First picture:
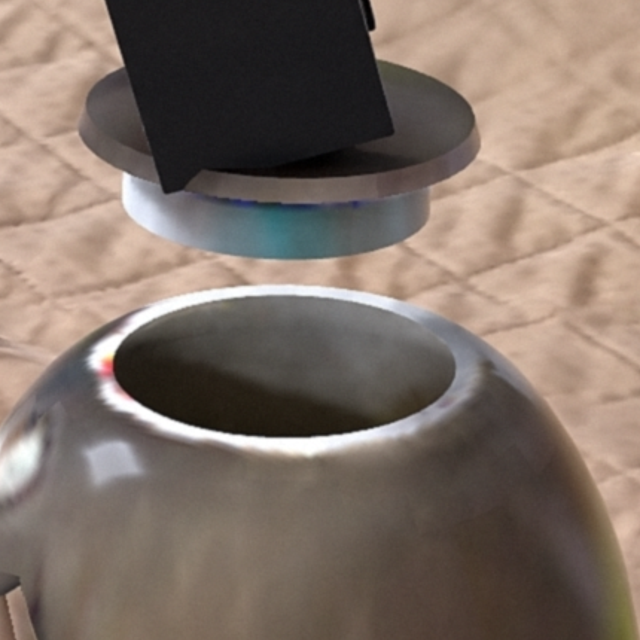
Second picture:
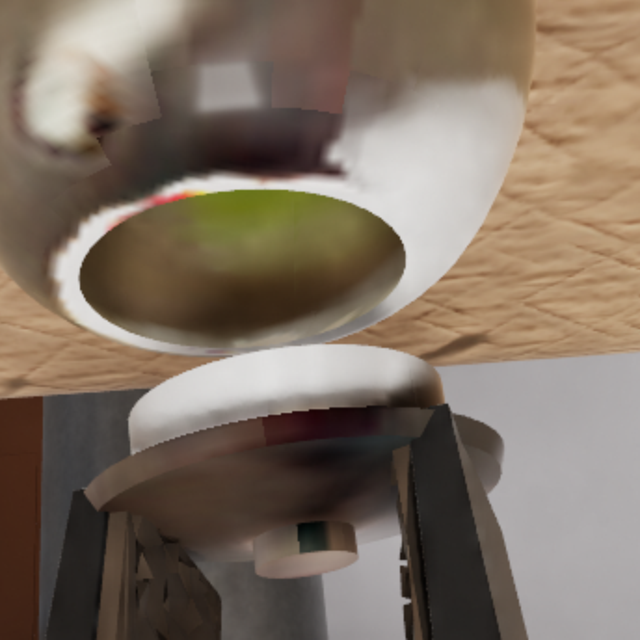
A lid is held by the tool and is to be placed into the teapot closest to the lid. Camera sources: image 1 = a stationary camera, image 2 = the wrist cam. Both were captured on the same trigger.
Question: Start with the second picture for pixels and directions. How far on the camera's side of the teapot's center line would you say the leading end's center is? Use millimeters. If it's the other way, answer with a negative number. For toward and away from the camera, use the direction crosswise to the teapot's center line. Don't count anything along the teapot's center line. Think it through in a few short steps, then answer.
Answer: The second picture: leading end at (287, 409), teapot at (245, 278)
The first picture: leading end at (276, 202), teapot at (284, 364)
Let g be the gap along the axis, d the offset away from the second picture's camera, and s the offset to the right in the second picture
s ≈ 3.6 mm
In the second picture it looks 15.1 mm out along the axis: 0.88 g + 0.48 d - 0.01 s = 15.1
In the first picture it looks -1.1 mm across the axis (right is positive): 0.96 d + 0.26 s = -1.1
Solving: g = 18.4 mm, d = -2.1 mm
So: 2.1

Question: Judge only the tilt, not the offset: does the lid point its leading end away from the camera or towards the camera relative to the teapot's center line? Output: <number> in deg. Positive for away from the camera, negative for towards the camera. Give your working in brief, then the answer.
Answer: If it were straight, the lid would be seen about 68° from end-on
It's seen about 70° from end-on
Its tail end leans 70 - 68 = 2° away from the camera, so its leading end points towards the camera
So: -2

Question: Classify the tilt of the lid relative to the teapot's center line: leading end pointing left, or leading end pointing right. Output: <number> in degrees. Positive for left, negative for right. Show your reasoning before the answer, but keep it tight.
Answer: Leading end at (287, 409)
10 mm back along its center line: (298, 496)
If it were straight, that would be at (295, 495)
The difference has a component of 3.2 px right
At about 9.25 px/mm, that's 3.2 / 9.25 = 0.3 mm
Its tail end leans asin(0.3 / 10) = 2° that way, so its leading end points left
So: 2

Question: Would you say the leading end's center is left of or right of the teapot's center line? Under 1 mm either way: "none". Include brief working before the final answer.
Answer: Leading end at (287, 409), teapot at (245, 278)
Gap along the axis ≈ 18.4 mm
Pushed straight in, it lands at (274, 267)
Its miss has a component of 29.7 px right
Scale that way ≈ 8.28 px/mm
Offset = 29.7 / 8.28 = 3.6 mm
So: Right
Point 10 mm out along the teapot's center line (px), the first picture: (285, 284)
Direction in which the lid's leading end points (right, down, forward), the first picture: [-0.05, 0.93, 0.37]
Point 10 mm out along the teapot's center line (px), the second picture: (251, 352)
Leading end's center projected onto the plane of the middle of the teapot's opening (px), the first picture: (275, 349)
